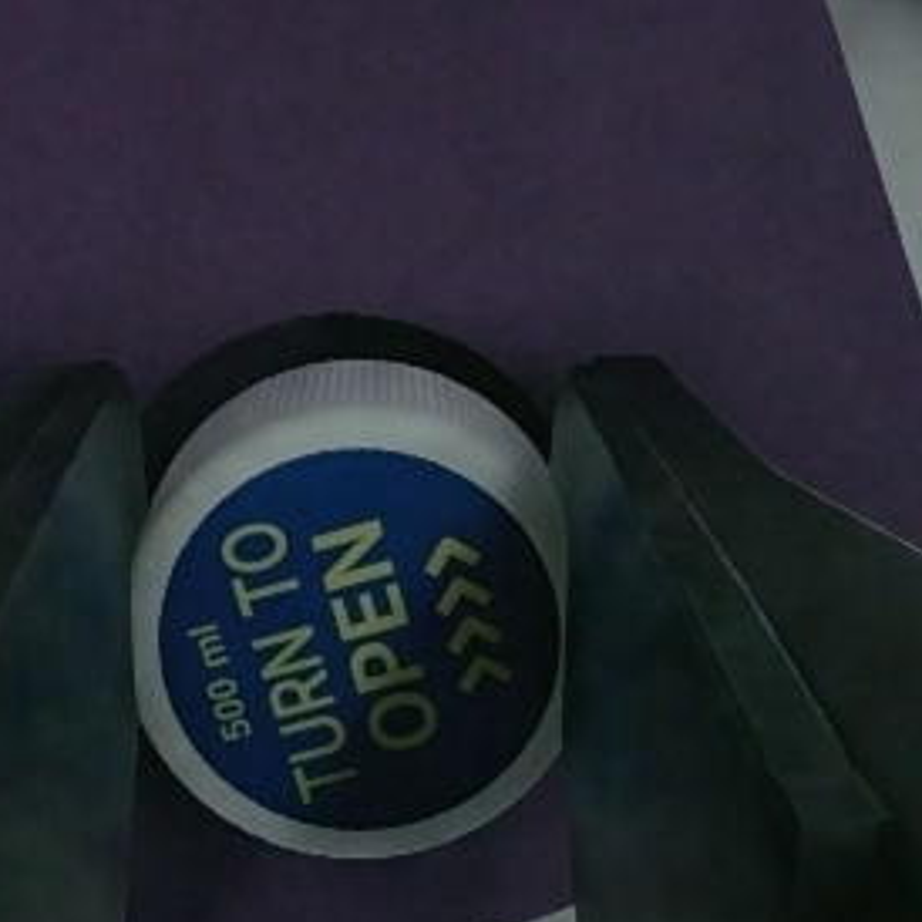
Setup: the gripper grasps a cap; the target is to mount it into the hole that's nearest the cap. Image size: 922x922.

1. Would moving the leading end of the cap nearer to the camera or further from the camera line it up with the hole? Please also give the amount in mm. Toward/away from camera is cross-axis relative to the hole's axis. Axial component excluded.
nearer, 0.2 mm

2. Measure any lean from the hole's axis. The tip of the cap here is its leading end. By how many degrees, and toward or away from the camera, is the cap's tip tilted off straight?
6 degrees, away from the camera.

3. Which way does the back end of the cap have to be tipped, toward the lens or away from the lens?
Away from the lens

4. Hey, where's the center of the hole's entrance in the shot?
(342, 550)

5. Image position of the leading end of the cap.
(359, 575)

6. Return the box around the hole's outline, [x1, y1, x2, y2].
[102, 316, 582, 762]

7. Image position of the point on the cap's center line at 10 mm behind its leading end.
(359, 617)

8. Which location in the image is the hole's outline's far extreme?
(339, 763)

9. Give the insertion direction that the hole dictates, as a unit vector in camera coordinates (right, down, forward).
[-0.01, -0.41, 0.91]

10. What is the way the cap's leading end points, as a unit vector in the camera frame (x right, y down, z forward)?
[-0.02, -0.31, 0.95]

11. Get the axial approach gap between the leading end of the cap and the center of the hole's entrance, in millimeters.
4.1 mm

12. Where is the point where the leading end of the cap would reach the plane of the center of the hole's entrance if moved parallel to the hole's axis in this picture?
(359, 553)
